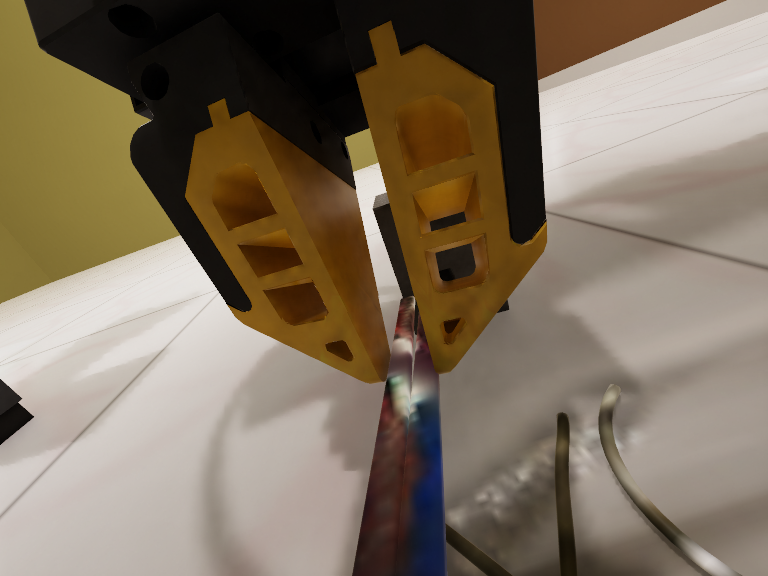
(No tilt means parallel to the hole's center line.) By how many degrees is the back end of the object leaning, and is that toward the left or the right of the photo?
4.7°, toward the left.
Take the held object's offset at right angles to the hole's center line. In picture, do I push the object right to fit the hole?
Yes
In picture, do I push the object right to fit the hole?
Yes
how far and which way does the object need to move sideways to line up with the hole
8 mm right
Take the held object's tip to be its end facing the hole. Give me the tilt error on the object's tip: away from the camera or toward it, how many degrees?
Away from the camera, 7.8°
